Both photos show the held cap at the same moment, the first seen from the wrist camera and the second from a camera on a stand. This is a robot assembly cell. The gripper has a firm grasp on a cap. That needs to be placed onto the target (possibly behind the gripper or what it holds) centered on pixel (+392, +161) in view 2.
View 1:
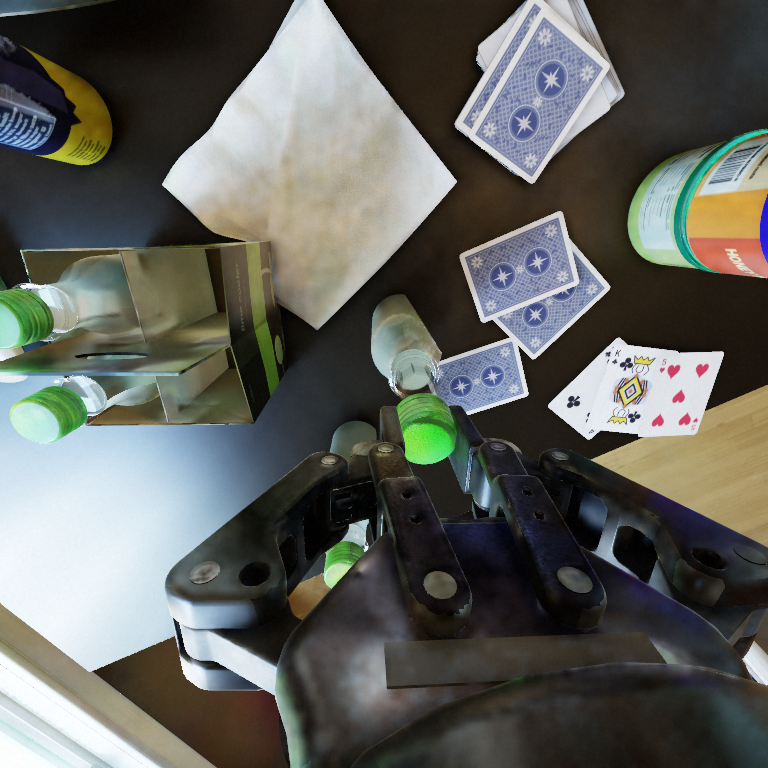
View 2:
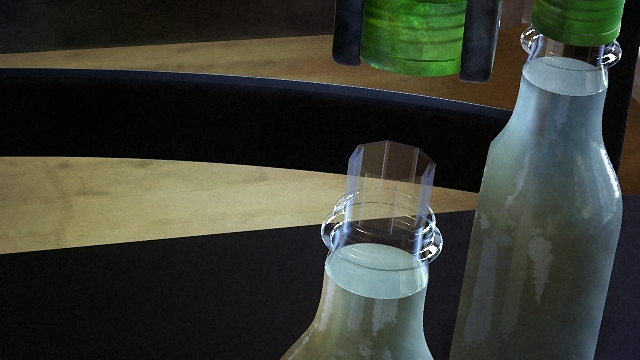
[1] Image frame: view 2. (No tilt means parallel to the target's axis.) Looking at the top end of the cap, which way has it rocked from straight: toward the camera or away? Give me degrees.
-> Away from the camera, 9.1°
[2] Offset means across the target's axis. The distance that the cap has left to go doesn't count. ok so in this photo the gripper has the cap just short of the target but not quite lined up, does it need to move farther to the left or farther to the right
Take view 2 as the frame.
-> farther to the left
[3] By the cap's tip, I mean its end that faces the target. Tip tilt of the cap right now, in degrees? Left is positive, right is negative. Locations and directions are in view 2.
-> -2.0°
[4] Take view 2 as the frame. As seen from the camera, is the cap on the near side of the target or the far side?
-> far
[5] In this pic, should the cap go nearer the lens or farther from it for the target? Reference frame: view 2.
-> Nearer
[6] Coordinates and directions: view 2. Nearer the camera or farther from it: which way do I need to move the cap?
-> Nearer the camera.
